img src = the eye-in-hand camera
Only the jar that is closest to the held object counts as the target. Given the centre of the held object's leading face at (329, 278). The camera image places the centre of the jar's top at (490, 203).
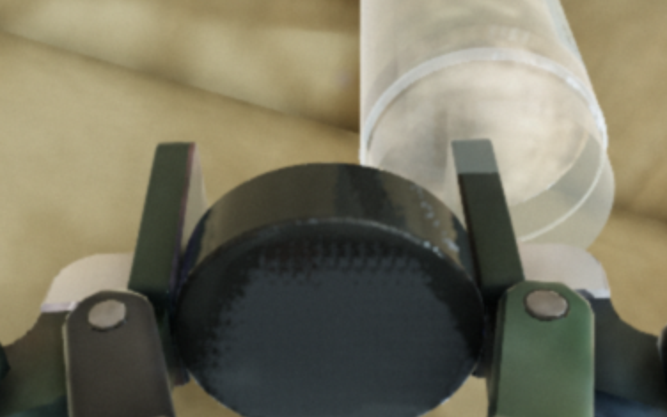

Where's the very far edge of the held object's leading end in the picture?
(344, 375)
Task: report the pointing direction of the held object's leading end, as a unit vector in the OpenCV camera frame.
[0.02, -0.57, 0.82]
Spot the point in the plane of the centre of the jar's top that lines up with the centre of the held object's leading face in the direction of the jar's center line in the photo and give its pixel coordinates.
(331, 218)
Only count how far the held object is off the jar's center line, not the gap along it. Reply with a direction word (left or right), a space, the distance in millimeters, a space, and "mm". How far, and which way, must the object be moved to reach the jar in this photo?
right 26.0 mm
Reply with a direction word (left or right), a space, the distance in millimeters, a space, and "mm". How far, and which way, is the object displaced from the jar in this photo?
left 26.0 mm
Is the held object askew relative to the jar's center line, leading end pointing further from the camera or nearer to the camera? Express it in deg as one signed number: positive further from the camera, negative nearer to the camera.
1
